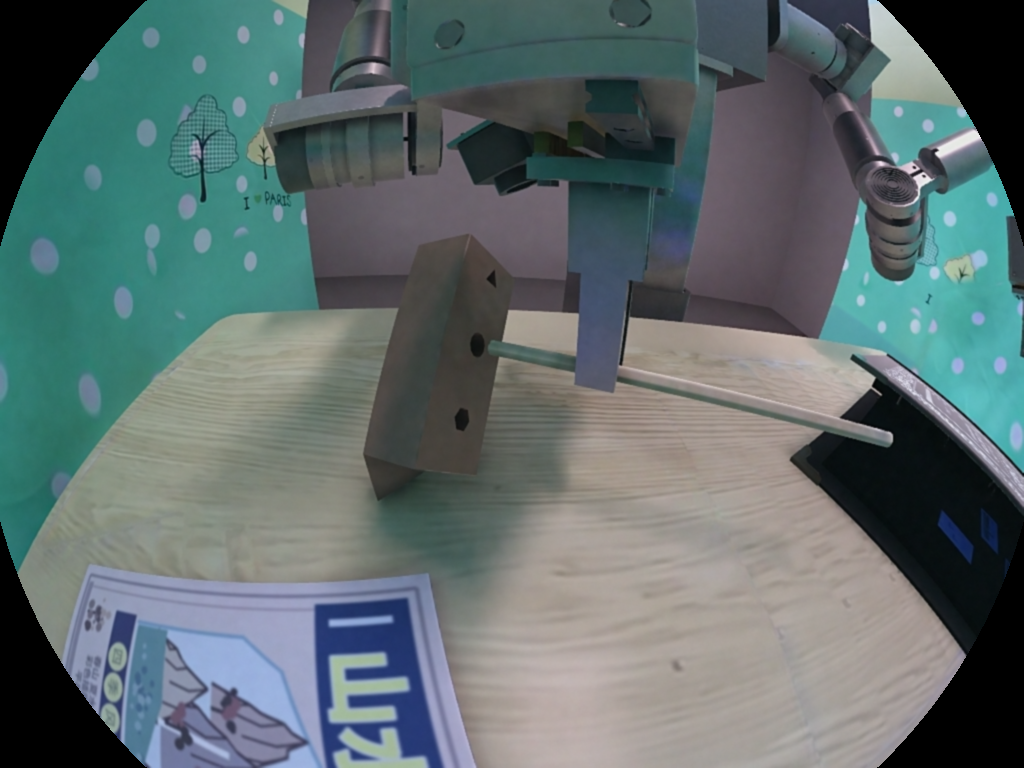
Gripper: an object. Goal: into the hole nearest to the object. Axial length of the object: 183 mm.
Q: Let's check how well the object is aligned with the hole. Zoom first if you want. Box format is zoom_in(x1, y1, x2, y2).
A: zoom_in(450, 290, 570, 410)
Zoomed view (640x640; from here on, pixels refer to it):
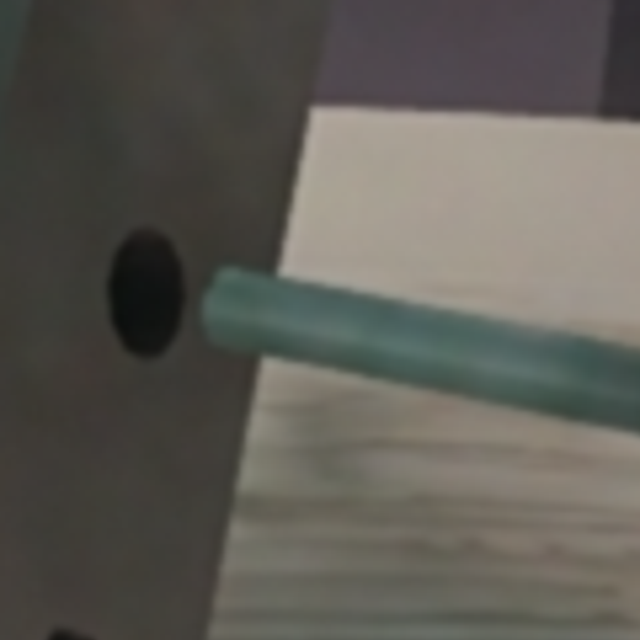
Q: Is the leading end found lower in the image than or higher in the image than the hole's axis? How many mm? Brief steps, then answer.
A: Leading end at (214, 305), hole at (147, 293)
Gap along the axis ≈ 7.8 mm
Pushed straight in, it lands at (135, 304)
Its miss has a component of 11.5 px toward the bottom of the picture
Scale that way ≈ 12.07 px/mm
Offset = 11.5 / 12.07 = 1.0 mm
So: 1.0 mm lower
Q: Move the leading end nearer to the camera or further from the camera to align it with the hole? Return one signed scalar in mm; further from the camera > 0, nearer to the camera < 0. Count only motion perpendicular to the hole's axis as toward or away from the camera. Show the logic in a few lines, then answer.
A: Leading end at (214, 305), hole at (147, 293)
Gap along the axis ≈ 7.8 mm
Pushed straight in, it lands at (135, 304)
Its miss has a component of 12.1 px nearer to the camera
Scale that way ≈ 6.98 px/mm
Offset = 12.1 / 6.98 = 1.7 mm
So: 1.7
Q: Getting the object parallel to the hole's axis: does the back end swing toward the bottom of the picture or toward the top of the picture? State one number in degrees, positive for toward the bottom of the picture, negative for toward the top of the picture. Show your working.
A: Leading end at (214, 305)
30 mm back along its center line: (572, 377)
If it were straight, that would be at (560, 308)
The difference has a component of 69.5 px toward the bottom of the picture
At about 13.52 px/mm, that's 69.5 / 13.52 = 5.1 mm
Its back end leans asin(5.1 / 30) = 10° that way, so its leading end points toward the top of the picture
So: -10
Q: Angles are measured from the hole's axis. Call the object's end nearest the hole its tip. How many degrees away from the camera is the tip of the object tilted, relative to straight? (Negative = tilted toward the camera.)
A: -8°
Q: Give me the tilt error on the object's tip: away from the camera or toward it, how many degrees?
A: Toward the camera, 8°
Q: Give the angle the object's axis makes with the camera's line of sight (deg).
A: 65
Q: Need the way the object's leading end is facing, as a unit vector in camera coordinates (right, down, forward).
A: [-0.91, -0.21, 0.34]
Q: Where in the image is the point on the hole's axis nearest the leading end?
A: (226, 293)
